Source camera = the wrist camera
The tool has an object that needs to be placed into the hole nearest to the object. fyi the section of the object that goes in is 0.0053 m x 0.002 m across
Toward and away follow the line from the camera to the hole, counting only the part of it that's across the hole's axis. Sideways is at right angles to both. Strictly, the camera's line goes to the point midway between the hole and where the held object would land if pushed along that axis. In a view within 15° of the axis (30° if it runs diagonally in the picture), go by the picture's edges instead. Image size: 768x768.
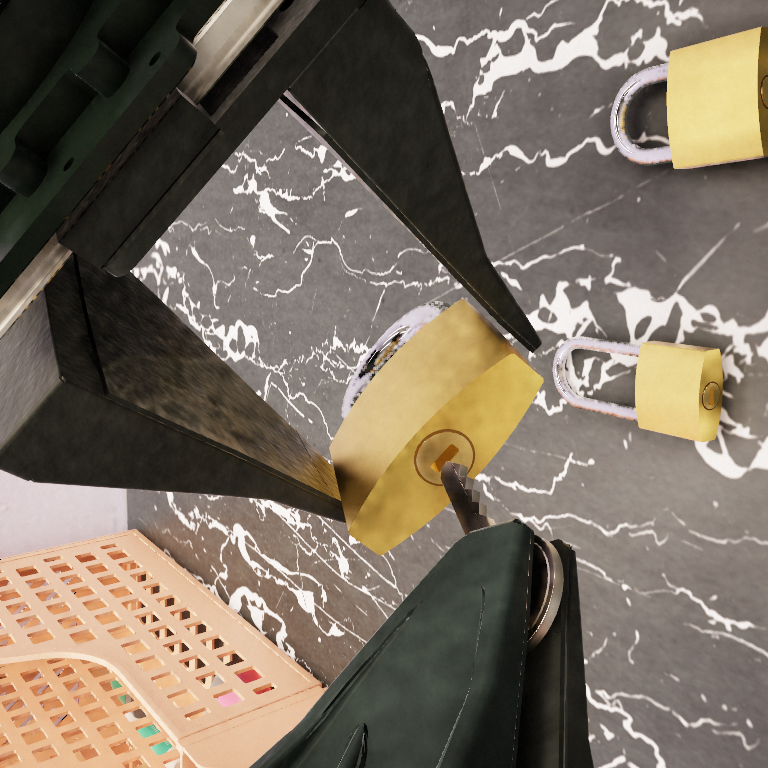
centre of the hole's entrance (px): [444, 458]
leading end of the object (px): [447, 466]
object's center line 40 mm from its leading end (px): [527, 634]
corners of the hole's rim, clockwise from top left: [451, 442], [460, 449], [438, 473], [429, 467]
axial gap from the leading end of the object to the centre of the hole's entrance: 10.8 mm
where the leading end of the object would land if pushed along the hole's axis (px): [434, 441]
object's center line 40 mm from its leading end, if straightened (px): [514, 594]

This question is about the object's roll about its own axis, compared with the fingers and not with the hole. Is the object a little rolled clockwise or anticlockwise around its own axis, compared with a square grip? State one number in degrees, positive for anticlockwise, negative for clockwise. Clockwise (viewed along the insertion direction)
12.7

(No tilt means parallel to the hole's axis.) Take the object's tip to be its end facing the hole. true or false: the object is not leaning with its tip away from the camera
true

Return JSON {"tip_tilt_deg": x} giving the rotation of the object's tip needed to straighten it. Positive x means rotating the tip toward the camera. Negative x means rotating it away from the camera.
{"tip_tilt_deg": -11.0}

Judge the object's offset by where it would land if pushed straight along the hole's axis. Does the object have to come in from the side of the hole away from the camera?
No

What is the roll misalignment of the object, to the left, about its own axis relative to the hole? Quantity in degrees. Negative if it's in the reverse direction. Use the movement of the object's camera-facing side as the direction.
10.6
